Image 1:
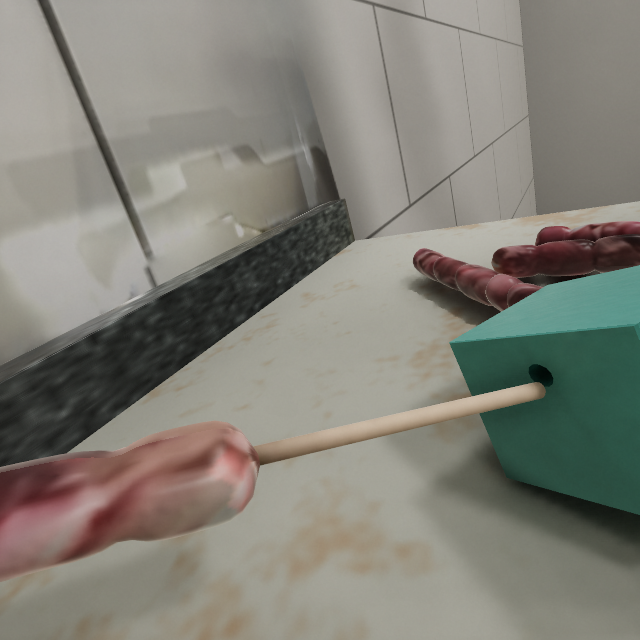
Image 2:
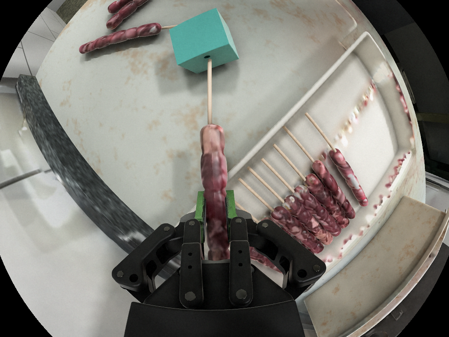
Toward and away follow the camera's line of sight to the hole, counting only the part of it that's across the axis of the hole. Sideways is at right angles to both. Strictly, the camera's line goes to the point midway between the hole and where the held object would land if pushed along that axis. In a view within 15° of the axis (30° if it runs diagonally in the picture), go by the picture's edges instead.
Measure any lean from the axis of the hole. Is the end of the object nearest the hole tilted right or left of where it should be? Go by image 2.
right

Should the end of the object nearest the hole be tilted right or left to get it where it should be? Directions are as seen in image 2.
left

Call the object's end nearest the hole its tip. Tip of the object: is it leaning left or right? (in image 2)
Right.

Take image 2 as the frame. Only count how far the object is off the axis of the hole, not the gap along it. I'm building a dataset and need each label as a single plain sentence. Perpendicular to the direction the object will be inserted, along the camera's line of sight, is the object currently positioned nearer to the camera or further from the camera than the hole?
It is positioned further from the camera.

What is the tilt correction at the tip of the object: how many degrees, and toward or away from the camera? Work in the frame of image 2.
12° toward the camera

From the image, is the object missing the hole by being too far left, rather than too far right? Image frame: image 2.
No

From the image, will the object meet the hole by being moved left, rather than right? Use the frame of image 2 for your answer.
Yes

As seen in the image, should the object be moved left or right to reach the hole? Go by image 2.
Left
